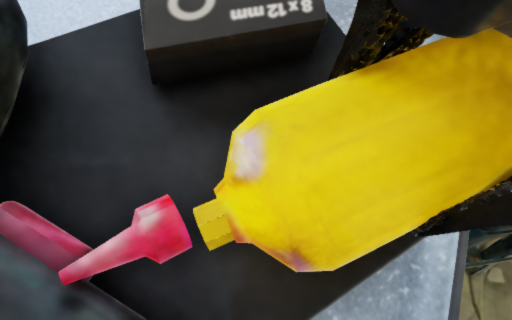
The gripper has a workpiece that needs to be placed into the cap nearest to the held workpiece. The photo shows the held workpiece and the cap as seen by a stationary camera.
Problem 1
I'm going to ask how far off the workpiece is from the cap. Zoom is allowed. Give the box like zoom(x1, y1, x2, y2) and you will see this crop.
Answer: zoom(100, 80, 340, 320)
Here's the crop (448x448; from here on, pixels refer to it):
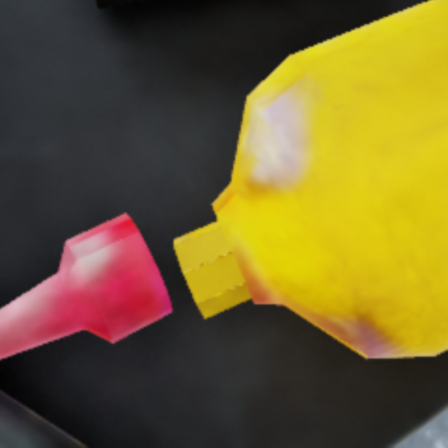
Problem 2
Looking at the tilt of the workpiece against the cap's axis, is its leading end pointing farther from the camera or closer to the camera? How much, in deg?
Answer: 14° farther
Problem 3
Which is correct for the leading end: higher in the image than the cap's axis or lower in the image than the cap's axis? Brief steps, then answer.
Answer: Leading end at (189, 278), cap at (146, 263)
Gap along the axis ≈ 5.3 mm
Pushed straight in, it lands at (161, 292)
Its miss has a component of 32.0 px down in the image
Scale that way ≈ 5.61 px/mm
Offset = 32.0 / 5.61 = 5.7 mm
Final answer: Lower
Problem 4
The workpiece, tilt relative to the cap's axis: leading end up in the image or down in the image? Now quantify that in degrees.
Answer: 2° up
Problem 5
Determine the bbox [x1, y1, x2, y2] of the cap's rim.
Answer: [127, 220, 166, 306]
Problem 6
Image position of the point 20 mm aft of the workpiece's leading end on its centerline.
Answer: (290, 234)
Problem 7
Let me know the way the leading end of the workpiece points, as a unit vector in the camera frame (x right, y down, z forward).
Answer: [-0.91, 0.38, -0.13]
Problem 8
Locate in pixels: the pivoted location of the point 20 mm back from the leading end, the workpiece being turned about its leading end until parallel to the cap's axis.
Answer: (284, 232)
